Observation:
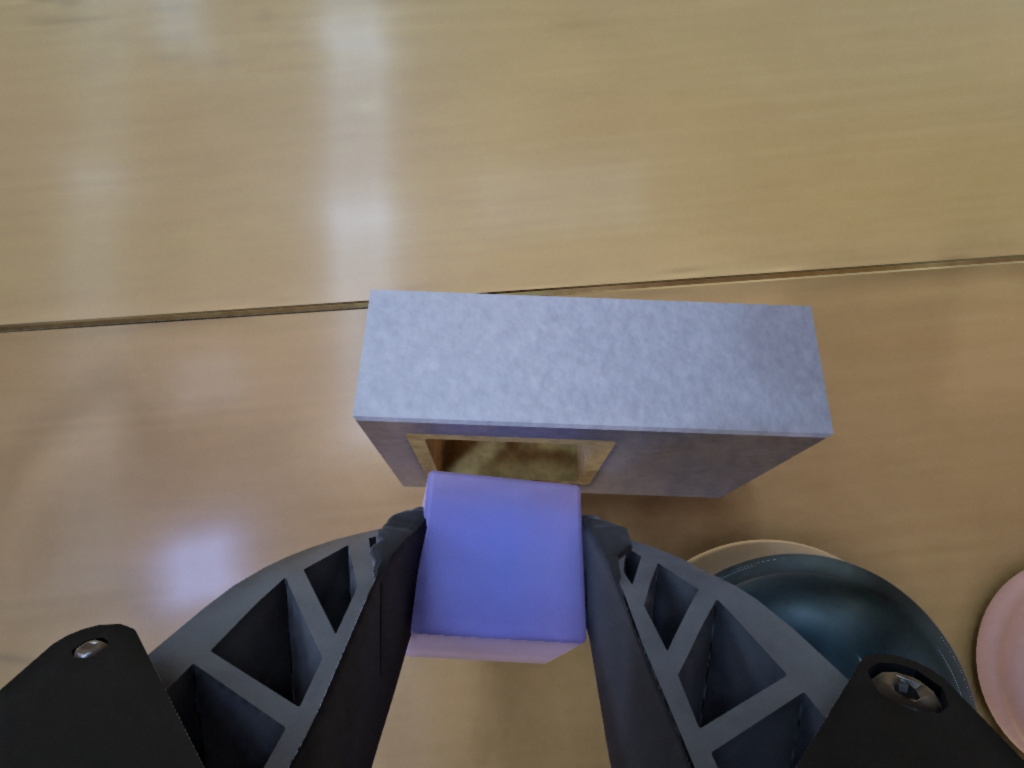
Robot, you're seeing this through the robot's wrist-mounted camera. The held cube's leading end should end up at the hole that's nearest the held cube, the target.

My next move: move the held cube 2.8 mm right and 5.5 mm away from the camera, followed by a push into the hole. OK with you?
Not yet. That move goes the wrong way. Swing the held cube's rear end 11 deg away from the camera, pivoting on its leading end. Twist it 10 deg counterclockwise, as seen from its rear end. Shift the held cube 2.8 mm right and 5.5 mm towards the camera. Then push it straight in.
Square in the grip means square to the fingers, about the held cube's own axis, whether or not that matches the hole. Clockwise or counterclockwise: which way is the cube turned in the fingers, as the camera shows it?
clockwise
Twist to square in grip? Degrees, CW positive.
-10°
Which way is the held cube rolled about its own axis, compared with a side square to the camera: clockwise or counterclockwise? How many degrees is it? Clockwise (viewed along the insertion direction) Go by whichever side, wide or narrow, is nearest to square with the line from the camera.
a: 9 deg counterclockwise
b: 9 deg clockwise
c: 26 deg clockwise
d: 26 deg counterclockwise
b
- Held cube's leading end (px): (494, 502)
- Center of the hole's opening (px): (509, 462)
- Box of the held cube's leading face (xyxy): [419, 468, 581, 530]
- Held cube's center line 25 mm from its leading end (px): (489, 629)
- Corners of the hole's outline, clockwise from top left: (424, 438), (597, 445), (577, 481), (439, 476)
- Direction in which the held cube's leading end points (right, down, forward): [0.02, -0.84, 0.54]
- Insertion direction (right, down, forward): [0.03, -0.93, 0.37]
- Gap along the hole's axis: 7.3 mm
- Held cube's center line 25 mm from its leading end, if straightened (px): (488, 631)
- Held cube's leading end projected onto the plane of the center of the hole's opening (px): (495, 468)
